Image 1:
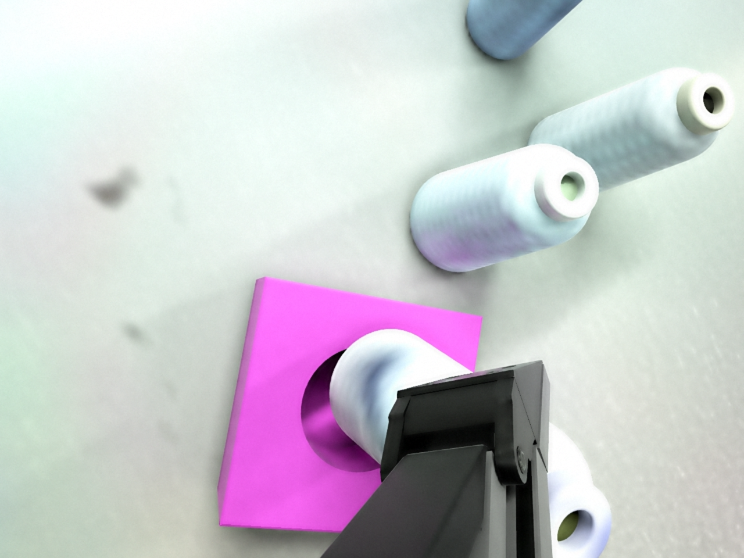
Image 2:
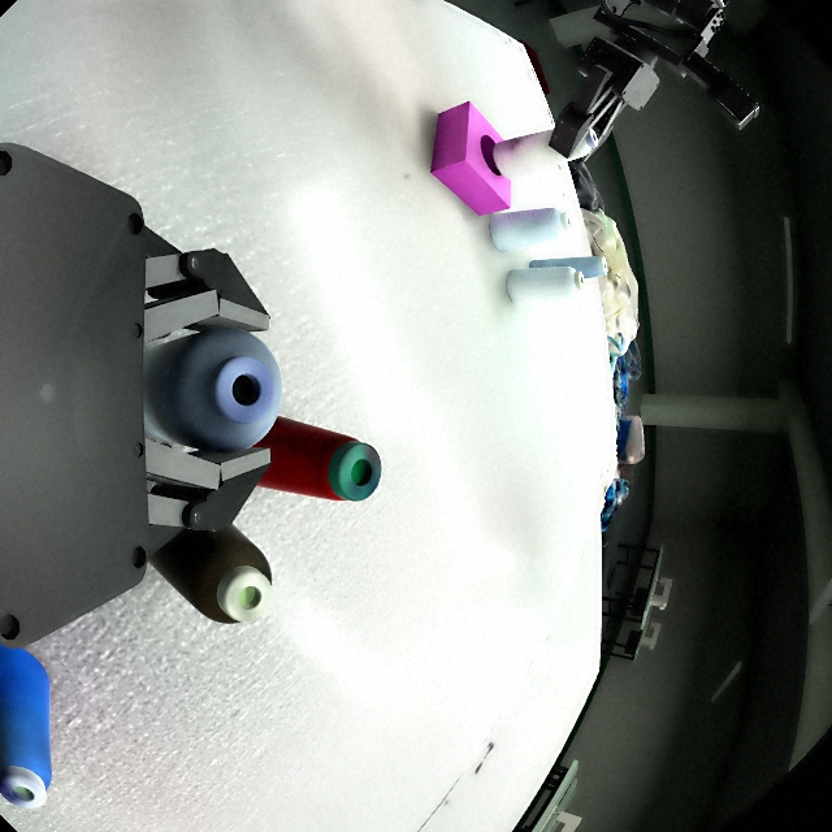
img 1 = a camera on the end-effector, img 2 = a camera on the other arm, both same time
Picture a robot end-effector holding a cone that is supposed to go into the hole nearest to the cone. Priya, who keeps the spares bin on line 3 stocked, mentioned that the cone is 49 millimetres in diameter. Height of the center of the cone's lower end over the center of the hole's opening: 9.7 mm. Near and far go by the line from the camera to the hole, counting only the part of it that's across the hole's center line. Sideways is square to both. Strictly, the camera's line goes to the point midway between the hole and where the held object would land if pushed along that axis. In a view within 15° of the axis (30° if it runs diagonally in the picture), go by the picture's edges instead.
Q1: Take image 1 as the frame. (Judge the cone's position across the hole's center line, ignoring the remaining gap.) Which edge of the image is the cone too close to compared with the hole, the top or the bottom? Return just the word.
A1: top

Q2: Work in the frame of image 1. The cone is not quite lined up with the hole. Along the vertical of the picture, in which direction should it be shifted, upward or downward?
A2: Downward

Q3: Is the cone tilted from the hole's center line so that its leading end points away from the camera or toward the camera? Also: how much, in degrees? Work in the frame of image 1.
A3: toward, 7°

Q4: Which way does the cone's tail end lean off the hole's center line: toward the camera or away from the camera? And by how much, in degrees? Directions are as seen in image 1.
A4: away, 7°

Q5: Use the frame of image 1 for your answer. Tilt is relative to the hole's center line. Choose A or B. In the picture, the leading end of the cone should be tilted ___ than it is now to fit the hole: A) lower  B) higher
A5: A
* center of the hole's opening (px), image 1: (363, 408)
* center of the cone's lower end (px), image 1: (384, 386)
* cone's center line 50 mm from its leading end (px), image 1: (440, 428)
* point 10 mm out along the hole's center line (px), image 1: (369, 413)
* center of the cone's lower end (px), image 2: (504, 161)
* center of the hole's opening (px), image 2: (492, 155)
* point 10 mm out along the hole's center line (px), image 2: (499, 152)
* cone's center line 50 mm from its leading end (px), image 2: (541, 150)
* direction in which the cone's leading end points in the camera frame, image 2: [-0.68, -0.11, 0.73]
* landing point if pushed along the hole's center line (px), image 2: (497, 163)
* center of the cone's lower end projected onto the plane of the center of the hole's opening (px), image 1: (377, 382)
